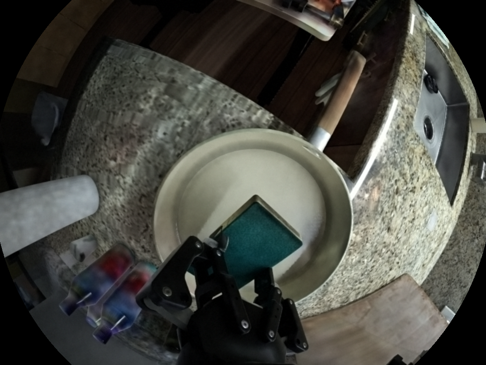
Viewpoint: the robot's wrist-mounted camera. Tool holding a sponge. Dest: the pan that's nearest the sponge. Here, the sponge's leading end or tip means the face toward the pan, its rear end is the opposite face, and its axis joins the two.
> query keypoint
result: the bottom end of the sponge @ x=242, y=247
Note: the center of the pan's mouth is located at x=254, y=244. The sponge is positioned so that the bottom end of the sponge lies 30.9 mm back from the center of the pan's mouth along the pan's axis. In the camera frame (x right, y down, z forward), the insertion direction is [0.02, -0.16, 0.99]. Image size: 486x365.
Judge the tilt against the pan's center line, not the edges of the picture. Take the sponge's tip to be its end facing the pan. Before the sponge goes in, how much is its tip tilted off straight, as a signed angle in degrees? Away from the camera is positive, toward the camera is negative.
-10°

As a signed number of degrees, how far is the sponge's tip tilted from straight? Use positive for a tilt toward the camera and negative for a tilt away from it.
+10°

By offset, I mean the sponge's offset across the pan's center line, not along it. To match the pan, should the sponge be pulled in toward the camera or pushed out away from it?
Pushed out

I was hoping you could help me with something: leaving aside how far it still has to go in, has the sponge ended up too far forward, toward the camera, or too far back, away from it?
forward

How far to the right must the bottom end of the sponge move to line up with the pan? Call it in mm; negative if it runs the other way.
14.6
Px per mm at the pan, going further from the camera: 0.7
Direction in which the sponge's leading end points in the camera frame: [0.01, -0.33, 0.95]
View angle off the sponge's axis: 41 deg
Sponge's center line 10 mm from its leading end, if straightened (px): x=242, y=252
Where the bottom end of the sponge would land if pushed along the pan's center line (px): x=242, y=235
